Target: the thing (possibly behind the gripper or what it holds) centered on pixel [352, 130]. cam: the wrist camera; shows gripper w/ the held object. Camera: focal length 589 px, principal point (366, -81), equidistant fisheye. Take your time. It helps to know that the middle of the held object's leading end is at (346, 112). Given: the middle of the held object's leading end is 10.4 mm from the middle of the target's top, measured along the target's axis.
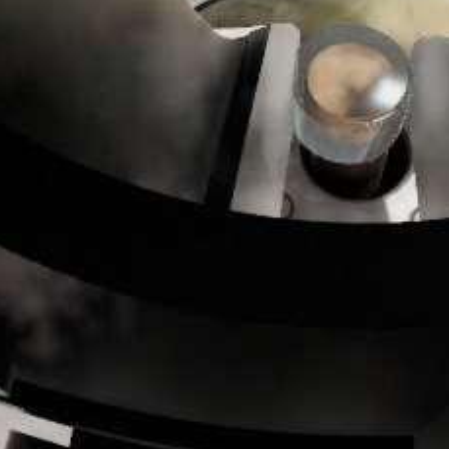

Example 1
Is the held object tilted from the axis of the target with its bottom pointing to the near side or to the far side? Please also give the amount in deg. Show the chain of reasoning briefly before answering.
If it were straight, the held object would be seen about 33° from end-on
It's seen about 28° from end-on
Its top leans 33 - 28 = 5° to the near side, so its bottom points to the far side
Answer: 5° to the far side
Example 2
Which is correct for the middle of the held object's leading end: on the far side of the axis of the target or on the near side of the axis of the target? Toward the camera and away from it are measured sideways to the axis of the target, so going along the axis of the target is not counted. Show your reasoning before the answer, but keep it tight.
Bottom at (346, 112), target at (352, 130)
Gap along the axis ≈ 10.4 mm
Pushed straight on, it lands at (343, 136)
Its miss has a component of 7.5 px to the near side
Scale that way ≈ 3.62 px/mm
Offset = 7.5 / 3.62 = 2.1 mm
Answer: near side
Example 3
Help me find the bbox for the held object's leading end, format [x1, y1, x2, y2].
[289, 65, 402, 164]
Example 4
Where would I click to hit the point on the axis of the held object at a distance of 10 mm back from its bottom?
(349, 89)
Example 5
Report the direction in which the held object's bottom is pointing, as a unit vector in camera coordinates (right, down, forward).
[-0.09, 0.73, 0.68]
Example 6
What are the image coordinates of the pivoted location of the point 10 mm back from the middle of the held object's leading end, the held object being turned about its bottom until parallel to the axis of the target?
(349, 86)
